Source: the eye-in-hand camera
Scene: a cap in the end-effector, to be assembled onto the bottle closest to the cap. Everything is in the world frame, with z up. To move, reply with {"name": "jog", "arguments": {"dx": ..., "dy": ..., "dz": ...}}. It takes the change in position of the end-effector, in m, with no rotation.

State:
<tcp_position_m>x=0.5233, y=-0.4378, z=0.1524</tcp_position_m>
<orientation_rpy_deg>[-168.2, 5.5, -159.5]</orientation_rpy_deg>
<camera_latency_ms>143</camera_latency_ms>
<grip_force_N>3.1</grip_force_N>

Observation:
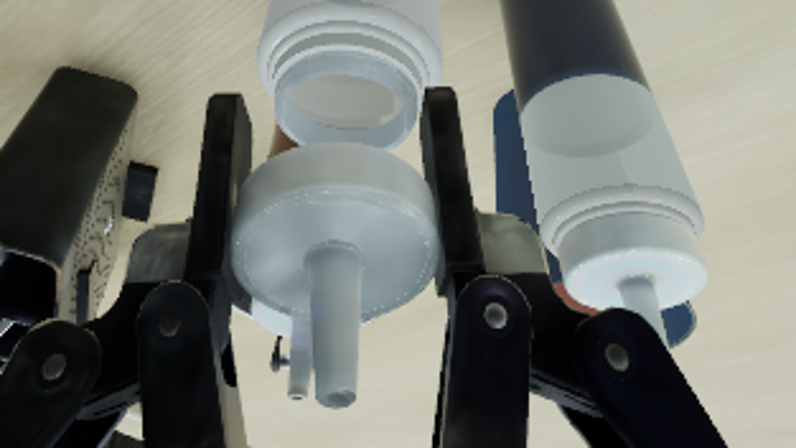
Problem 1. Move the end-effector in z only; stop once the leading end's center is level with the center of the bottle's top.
{"name": "jog", "arguments": {"dx": 0.0000, "dy": 0.0000, "dz": -0.0268}}
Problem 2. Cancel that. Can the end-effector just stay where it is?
{"name": "jog", "arguments": {"dx": 0.0000, "dy": 0.0000, "dz": 0.0000}}
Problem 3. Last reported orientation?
[-168.2, 5.5, -159.5]
